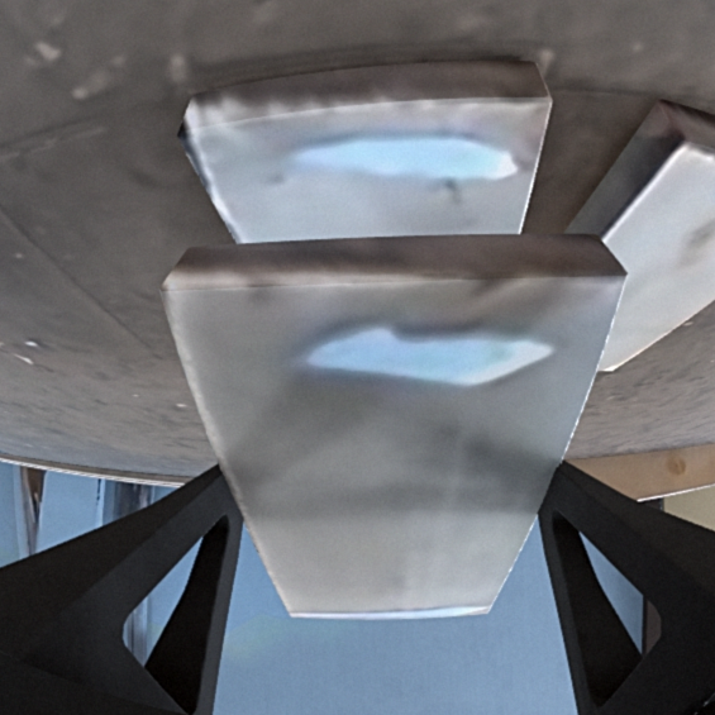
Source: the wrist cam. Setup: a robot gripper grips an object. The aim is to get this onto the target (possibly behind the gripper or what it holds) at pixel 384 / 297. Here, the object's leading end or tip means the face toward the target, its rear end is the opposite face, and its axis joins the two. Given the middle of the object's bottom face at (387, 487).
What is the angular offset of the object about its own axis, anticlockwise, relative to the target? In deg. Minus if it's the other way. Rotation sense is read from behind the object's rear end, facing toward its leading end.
-5
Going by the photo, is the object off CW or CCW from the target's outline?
It's off 5° CW.
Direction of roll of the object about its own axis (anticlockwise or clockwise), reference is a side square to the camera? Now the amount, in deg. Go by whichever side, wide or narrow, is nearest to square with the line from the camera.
0 degrees
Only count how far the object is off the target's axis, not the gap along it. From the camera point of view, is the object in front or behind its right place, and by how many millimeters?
In front, 2.4 mm
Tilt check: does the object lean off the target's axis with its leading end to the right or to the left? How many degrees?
0 degrees
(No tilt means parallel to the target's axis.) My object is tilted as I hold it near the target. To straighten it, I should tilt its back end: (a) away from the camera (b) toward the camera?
a
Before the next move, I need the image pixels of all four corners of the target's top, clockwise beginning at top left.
(164, 133), (556, 101), (482, 369), (316, 376)
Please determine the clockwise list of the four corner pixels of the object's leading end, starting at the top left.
(177, 235), (597, 235), (483, 583), (293, 585)
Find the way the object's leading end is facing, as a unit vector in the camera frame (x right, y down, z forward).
[-0.02, -0.56, 0.83]
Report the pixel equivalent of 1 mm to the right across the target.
3.1
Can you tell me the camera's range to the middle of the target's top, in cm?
15.4 cm
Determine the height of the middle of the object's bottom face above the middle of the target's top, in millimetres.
60.4 mm
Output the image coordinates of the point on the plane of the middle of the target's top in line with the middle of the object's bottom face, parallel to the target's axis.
(384, 294)
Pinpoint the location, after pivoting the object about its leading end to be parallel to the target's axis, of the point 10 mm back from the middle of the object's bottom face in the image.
(388, 522)
